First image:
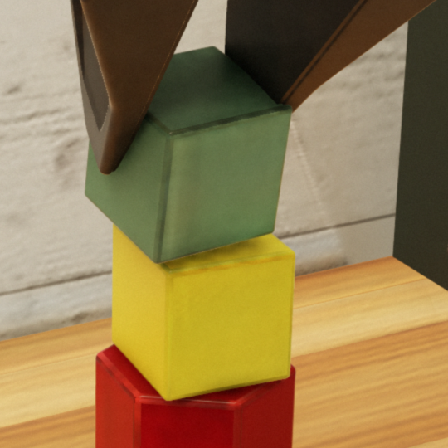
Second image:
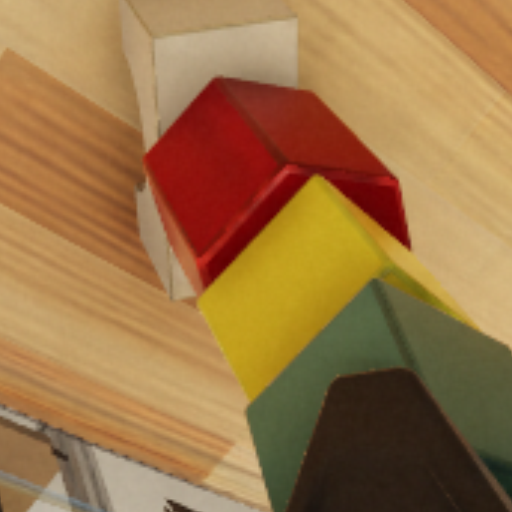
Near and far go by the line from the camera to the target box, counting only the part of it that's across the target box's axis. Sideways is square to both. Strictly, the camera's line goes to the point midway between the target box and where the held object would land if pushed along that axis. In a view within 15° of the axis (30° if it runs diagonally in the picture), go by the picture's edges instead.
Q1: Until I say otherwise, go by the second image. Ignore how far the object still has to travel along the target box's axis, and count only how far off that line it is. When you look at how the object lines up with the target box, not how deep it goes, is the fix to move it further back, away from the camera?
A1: Yes

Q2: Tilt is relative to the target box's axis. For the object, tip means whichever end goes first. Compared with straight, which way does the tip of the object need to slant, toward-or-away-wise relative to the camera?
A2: Away from the camera

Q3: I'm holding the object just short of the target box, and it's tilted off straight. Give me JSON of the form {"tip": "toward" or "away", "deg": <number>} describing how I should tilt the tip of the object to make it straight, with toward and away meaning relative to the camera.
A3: {"tip": "away", "deg": 3}

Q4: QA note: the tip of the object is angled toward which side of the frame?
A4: Right

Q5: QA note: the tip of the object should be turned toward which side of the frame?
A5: Left

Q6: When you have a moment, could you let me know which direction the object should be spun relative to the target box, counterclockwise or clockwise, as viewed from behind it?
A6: Clockwise

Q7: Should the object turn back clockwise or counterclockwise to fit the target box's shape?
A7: clockwise

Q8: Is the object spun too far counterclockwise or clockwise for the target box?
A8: Counterclockwise
